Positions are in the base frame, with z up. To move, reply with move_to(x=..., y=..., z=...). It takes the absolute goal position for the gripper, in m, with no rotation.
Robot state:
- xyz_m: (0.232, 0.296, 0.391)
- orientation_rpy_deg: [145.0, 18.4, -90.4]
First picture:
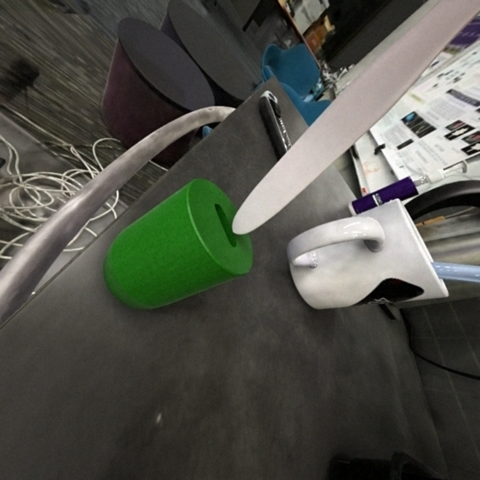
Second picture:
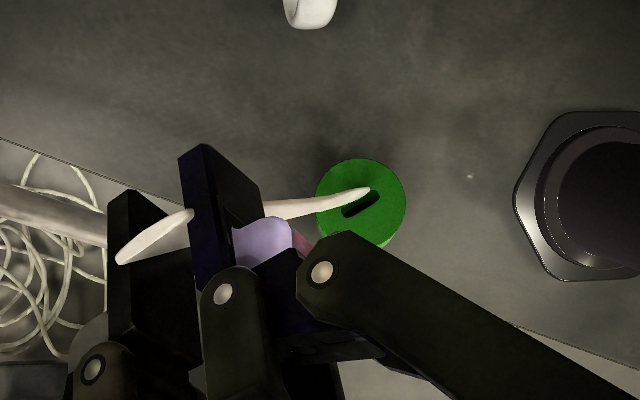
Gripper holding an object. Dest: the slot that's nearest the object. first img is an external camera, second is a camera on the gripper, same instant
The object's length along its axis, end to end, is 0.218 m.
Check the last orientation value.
[145.0, 18.4, -90.4]
